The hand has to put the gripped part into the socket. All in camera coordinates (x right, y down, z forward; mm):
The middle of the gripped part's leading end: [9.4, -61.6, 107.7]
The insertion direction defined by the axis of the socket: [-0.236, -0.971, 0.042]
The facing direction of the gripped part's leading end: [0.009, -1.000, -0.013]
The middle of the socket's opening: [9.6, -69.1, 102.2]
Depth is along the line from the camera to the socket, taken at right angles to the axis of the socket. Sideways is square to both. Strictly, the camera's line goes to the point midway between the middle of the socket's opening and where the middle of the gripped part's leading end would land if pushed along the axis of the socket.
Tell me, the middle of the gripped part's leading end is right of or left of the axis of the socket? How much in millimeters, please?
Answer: 3.2 mm left

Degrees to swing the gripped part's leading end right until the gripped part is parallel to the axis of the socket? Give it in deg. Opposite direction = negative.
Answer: -14.5

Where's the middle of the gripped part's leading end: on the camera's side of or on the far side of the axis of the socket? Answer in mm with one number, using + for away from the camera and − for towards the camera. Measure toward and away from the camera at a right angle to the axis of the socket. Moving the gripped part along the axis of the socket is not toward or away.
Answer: 5.1
